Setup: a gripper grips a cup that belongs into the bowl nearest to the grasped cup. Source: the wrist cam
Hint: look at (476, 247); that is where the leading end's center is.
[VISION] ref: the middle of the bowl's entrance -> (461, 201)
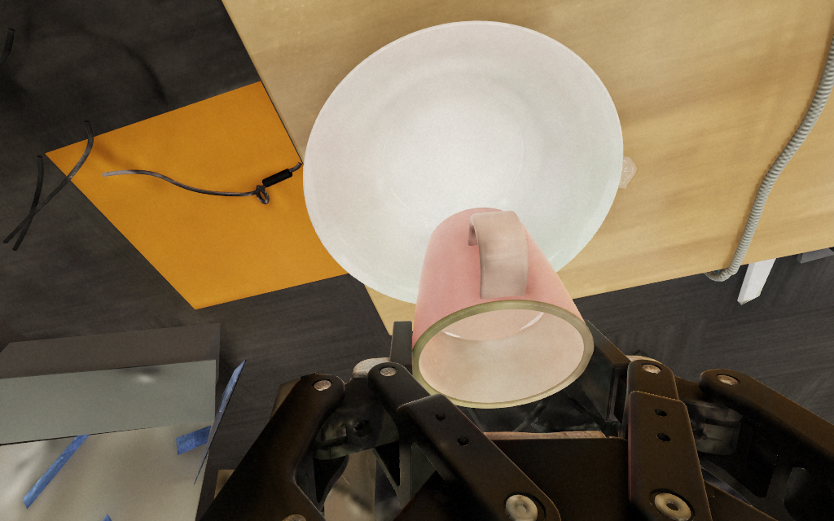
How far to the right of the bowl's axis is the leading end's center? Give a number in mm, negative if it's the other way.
2
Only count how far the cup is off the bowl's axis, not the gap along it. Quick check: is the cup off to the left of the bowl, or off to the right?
It's off to the right.
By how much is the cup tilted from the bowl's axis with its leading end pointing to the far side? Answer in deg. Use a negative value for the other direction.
-1
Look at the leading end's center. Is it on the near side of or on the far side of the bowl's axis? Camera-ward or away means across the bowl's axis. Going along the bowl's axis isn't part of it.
Far side
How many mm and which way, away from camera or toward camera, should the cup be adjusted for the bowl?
14 mm toward the camera.
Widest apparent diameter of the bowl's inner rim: 314 px
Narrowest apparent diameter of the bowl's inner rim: 269 px
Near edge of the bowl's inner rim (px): (423, 37)
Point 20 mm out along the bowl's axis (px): (466, 223)
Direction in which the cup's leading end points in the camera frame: [-0.02, -0.66, 0.75]
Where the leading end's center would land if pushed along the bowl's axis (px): (470, 222)
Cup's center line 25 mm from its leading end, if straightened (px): (485, 282)
